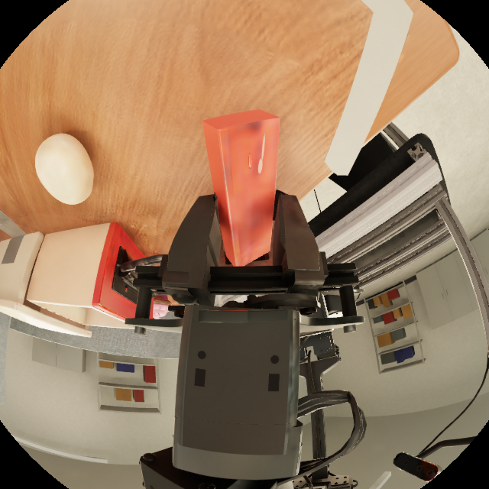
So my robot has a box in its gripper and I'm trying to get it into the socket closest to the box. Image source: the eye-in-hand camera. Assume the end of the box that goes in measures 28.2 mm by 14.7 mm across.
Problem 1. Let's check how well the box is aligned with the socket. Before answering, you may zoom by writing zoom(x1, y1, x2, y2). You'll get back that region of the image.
zoom(130, 80, 370, 320)
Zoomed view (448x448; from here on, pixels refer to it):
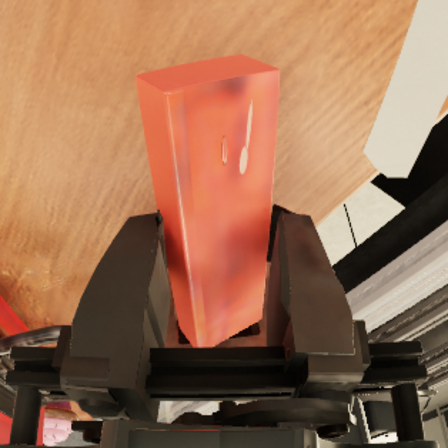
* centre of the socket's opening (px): [216, 319]
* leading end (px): [220, 323]
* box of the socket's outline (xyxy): [173, 295, 261, 345]
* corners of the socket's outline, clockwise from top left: [173, 304], [252, 295], [261, 334], [177, 345]
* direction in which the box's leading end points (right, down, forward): [0.01, 0.61, 0.80]
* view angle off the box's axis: 35°
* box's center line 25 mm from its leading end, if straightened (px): [221, 286]
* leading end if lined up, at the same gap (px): [216, 317]
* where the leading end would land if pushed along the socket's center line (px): [220, 325]

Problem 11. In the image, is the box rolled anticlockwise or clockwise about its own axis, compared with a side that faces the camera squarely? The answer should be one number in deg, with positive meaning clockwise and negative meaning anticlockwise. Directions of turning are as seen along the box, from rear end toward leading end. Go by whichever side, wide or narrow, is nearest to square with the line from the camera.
-34

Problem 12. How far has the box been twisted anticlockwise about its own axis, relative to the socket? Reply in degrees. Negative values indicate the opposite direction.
25

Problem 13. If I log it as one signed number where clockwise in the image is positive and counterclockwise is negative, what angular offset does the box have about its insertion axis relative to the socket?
-25°

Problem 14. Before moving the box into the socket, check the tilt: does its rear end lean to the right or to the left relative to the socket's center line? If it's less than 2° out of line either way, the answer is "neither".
neither

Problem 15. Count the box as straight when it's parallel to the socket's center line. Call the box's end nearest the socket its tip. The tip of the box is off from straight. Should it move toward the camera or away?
away

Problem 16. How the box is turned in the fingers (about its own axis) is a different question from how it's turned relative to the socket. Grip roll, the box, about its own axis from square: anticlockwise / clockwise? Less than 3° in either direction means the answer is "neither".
anticlockwise

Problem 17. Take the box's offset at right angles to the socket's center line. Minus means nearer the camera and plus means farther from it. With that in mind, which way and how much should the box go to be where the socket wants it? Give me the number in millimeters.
+3 mm

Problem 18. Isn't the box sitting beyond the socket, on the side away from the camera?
No
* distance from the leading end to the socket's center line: 3 mm
